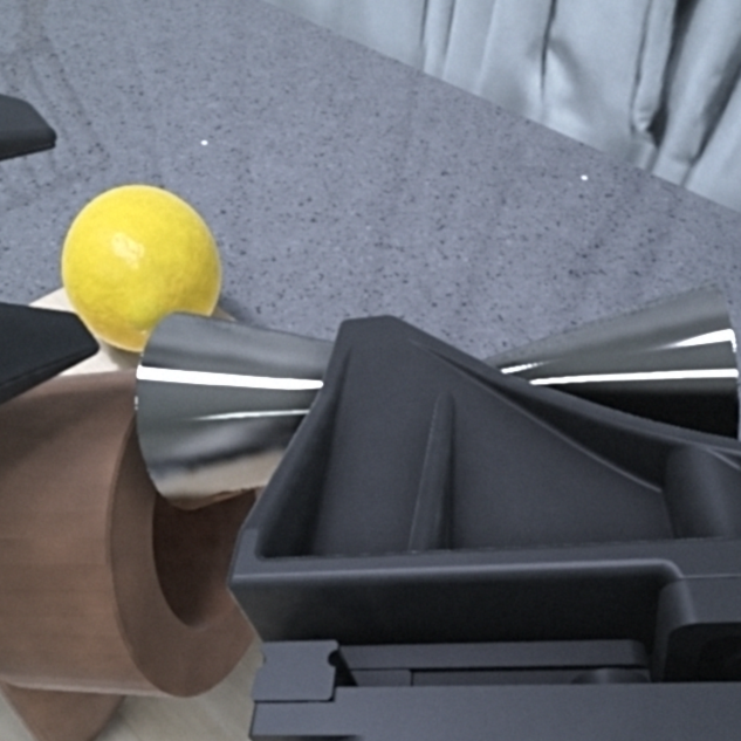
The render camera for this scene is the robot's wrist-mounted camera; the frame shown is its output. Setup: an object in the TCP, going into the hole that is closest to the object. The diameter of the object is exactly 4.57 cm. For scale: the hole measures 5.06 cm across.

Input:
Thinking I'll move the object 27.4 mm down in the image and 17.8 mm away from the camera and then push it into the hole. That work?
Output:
Not yet. Swing the object's rear end 4° towards the camera, pivoting on its leading end. Then make that move, and push it straight in.
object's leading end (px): (187,409)
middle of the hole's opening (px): (211,523)
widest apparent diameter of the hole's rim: 207 px
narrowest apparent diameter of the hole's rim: 105 px
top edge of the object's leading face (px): (186,312)
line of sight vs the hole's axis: 60°
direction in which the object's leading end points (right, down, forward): [-0.97, 0.07, 0.22]
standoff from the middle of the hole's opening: 4.5 mm
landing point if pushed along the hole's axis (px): (170,410)
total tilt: 4°
